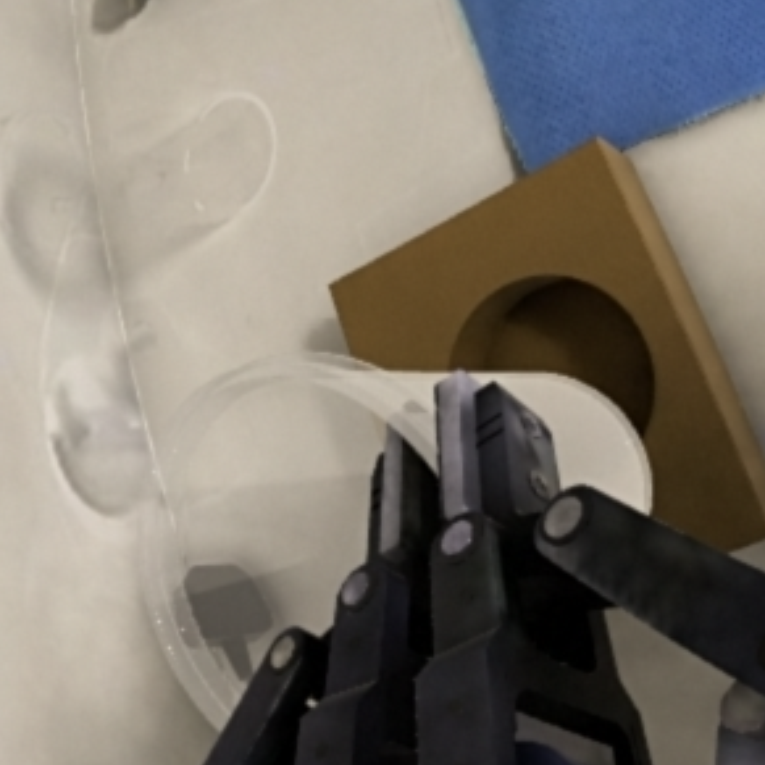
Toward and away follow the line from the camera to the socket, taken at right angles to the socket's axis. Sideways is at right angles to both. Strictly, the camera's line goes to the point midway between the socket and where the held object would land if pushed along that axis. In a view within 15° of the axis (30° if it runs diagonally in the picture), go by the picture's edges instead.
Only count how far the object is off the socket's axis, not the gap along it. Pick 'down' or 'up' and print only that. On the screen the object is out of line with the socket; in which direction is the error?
down
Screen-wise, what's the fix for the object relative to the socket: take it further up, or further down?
Take it further up on the screen.
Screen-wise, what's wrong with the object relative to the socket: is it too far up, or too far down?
It's too far down on the screen.
